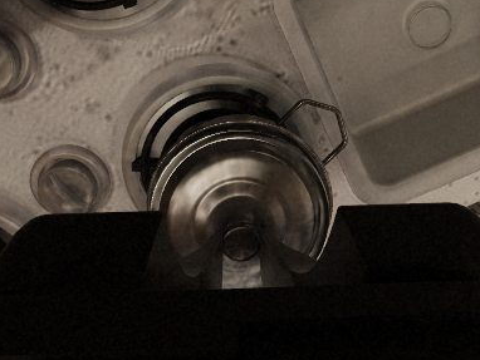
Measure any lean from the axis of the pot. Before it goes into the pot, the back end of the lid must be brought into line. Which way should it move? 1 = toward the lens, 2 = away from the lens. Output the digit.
2
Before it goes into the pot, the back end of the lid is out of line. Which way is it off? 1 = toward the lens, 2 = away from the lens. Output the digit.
1
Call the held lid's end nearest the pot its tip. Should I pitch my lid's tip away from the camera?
No.
